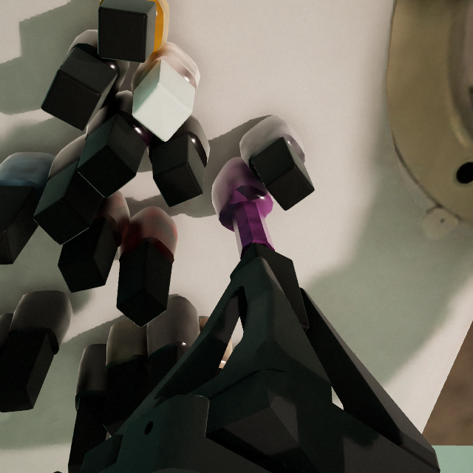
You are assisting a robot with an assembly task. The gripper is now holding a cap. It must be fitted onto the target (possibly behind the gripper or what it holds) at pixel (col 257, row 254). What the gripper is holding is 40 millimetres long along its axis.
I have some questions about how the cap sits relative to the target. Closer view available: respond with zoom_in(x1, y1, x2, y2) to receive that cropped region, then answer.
zoom_in(220, 210, 320, 310)
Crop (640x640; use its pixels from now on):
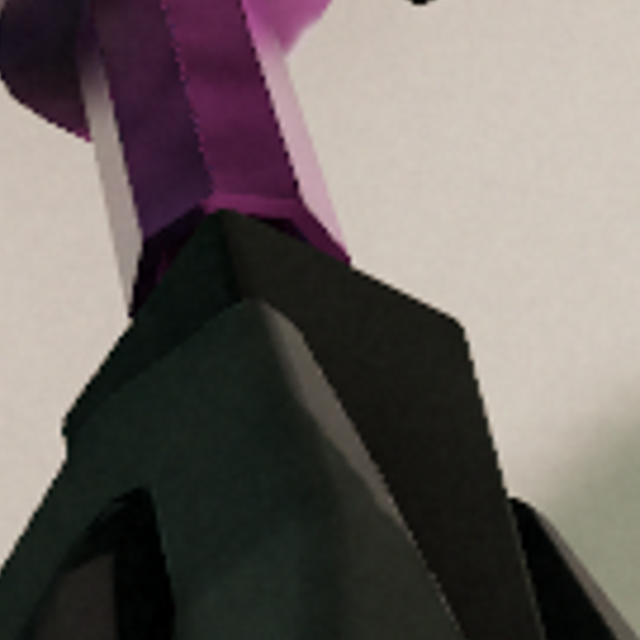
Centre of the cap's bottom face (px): [262, 379]
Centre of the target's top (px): [238, 287]
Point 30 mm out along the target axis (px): [311, 563]
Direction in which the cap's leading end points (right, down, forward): [-0.10, -0.50, 0.86]
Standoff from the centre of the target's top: 8.7 mm
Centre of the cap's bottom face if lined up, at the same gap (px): [257, 360]

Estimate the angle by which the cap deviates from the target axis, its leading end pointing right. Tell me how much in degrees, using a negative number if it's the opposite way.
0

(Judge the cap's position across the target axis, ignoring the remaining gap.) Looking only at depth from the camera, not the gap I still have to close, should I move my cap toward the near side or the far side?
Toward the near side.

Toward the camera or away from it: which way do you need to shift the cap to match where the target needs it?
Toward
